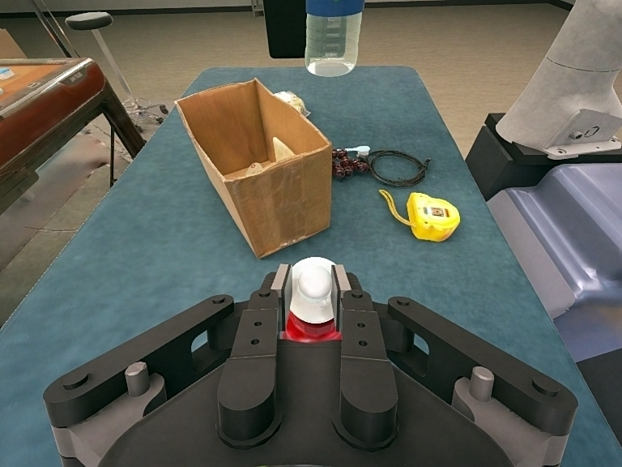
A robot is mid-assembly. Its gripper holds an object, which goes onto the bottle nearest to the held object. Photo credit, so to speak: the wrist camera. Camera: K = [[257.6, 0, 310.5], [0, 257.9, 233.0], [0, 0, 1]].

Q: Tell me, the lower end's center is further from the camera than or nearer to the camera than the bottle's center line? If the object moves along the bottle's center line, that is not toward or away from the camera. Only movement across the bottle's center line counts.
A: Further

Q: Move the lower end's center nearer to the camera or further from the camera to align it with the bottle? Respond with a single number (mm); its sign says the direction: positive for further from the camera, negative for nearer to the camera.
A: -4.0

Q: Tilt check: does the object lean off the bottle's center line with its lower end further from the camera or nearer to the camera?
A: Further
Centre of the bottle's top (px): (316, 303)
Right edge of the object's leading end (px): (345, 291)
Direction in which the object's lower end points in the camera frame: [0.03, 0.39, 0.92]
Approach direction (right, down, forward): [0.03, 0.63, 0.78]
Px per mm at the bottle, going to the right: 1.4
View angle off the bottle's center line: 24°
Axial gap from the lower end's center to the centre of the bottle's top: 10.0 mm
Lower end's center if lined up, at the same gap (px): (316, 297)
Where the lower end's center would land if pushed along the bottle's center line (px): (315, 298)
